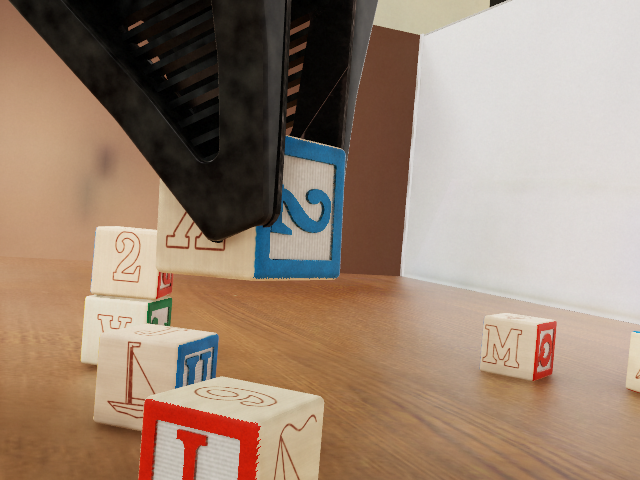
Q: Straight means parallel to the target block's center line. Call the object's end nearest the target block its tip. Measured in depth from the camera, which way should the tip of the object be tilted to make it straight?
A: Away from the camera
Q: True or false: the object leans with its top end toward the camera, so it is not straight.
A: False
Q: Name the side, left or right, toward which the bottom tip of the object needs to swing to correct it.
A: left
